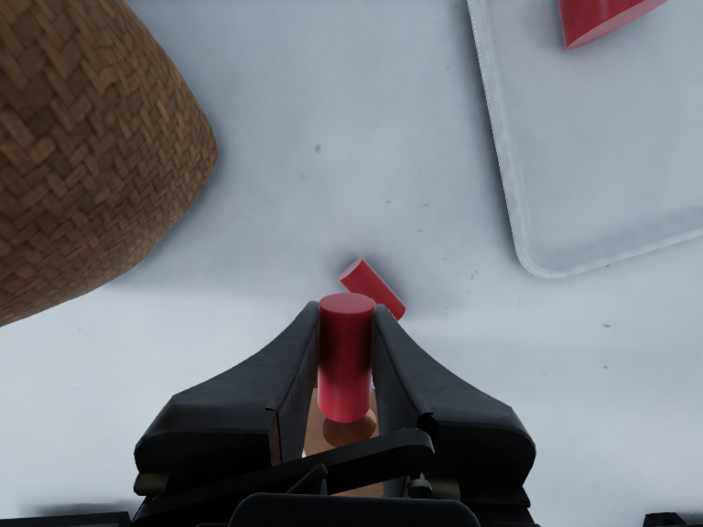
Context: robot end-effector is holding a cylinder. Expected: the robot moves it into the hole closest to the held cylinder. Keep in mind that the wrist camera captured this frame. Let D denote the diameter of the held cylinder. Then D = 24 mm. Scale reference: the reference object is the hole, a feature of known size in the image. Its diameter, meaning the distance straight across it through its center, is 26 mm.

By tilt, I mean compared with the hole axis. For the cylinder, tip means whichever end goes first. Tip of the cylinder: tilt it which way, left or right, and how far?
10.5° to the right

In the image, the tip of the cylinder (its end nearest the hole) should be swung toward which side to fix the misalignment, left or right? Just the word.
right

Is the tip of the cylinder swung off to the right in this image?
No.

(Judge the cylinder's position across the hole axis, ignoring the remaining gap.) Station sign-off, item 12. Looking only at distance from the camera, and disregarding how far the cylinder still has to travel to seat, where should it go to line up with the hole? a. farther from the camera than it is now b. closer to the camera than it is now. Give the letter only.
a

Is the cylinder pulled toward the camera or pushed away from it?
pulled
